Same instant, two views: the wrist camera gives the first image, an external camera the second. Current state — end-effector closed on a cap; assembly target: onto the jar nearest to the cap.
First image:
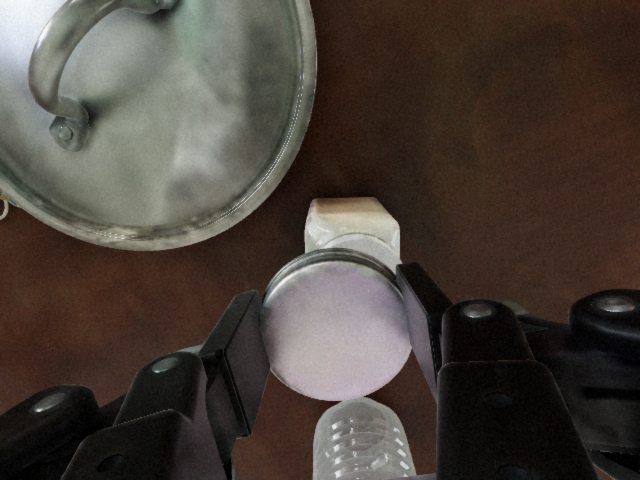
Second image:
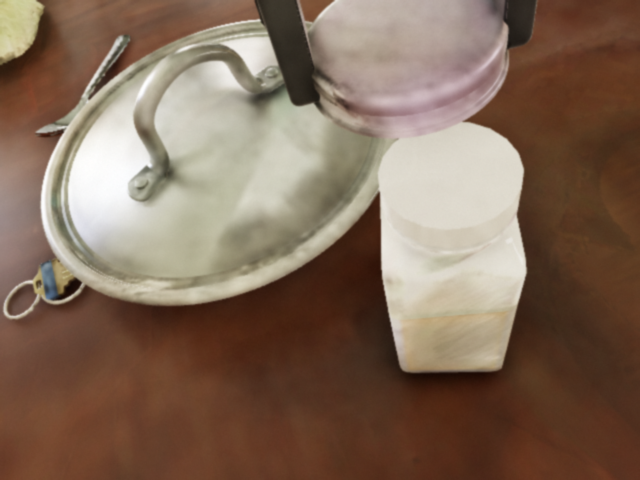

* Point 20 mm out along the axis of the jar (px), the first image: (363, 310)

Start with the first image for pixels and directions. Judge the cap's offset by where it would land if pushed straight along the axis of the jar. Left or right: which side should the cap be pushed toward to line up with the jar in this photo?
right

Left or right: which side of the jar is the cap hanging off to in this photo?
left

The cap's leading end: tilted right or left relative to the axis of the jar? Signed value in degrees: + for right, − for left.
+1
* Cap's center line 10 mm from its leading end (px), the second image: (401, 31)
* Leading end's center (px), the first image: (334, 318)
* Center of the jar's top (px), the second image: (448, 171)
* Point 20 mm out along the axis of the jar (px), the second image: (449, 116)
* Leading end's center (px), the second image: (404, 68)
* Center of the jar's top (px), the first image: (357, 288)
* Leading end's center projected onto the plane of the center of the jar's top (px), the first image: (332, 280)
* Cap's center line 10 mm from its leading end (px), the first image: (335, 334)
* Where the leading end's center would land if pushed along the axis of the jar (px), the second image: (411, 164)

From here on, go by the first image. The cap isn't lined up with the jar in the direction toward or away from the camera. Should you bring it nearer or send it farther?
Farther

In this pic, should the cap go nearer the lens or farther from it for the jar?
Farther
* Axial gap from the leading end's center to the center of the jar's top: 32.8 mm
